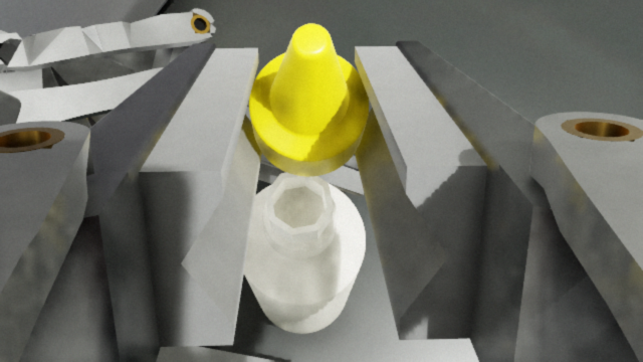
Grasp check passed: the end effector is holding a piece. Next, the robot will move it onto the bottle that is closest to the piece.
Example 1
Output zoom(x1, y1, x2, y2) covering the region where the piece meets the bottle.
zoom(160, 0, 520, 360)
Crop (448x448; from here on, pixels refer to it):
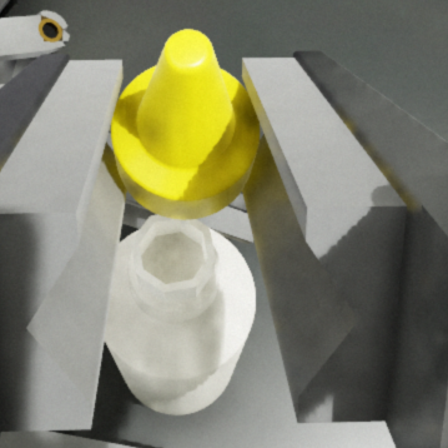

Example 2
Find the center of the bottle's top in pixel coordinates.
[173, 250]

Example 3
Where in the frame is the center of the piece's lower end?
[184, 155]

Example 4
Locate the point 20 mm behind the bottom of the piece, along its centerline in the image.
[186, 101]

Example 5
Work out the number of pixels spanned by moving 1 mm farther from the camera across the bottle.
5.4

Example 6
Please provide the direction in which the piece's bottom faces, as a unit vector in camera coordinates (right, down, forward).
[-0.03, 0.25, 0.97]

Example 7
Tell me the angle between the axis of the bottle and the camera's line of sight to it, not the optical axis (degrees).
16

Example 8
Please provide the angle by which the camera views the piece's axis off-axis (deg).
19

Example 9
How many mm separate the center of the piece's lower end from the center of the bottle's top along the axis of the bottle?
29.7 mm

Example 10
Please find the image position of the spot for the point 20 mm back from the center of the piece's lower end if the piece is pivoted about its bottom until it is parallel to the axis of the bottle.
[185, 92]

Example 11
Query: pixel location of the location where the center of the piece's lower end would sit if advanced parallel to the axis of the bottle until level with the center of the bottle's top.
[184, 219]

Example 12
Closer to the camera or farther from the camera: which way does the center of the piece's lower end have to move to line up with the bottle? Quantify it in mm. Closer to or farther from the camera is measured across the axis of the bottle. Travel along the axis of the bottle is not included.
5.9 mm closer

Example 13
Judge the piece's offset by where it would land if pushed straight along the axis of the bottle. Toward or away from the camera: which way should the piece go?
Toward the camera

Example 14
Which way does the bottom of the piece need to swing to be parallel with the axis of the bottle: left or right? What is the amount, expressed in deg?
0°

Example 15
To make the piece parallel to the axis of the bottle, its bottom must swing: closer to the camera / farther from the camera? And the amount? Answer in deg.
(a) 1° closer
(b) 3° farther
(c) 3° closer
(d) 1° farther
c

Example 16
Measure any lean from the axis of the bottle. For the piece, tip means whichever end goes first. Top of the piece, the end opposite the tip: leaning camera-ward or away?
Camera-ward

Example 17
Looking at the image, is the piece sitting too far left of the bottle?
No
